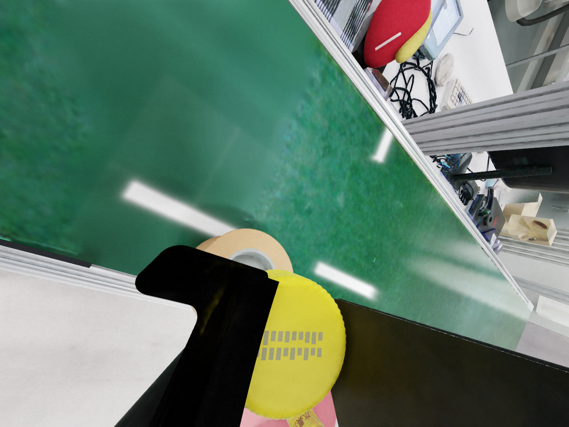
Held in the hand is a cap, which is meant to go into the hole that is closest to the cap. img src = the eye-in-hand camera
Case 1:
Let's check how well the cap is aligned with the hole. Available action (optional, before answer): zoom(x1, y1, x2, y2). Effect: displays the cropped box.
zoom(110, 157, 380, 427)
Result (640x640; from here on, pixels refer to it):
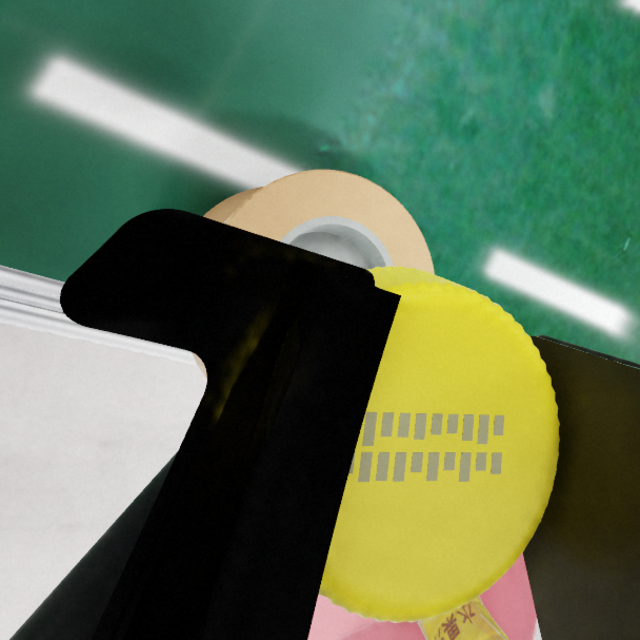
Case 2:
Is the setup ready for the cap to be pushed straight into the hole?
No. Tilt the cap's back end 11° toward the top of the picture and 16° further from the camera, pivoting on its leading end. Move the cap 17 mm toward the top of the picture and 17 mm further from the camera. Then slide it straight in.
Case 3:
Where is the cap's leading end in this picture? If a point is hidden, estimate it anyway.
[387, 384]
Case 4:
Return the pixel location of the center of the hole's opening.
[334, 286]
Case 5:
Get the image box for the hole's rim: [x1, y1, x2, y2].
[271, 224, 389, 355]
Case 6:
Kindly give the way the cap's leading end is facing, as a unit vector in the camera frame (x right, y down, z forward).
[-0.26, 0.18, 0.95]
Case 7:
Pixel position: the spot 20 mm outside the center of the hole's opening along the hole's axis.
[365, 279]
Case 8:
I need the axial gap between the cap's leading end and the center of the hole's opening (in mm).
61 mm
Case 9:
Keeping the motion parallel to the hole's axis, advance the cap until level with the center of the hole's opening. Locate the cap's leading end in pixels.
[269, 365]
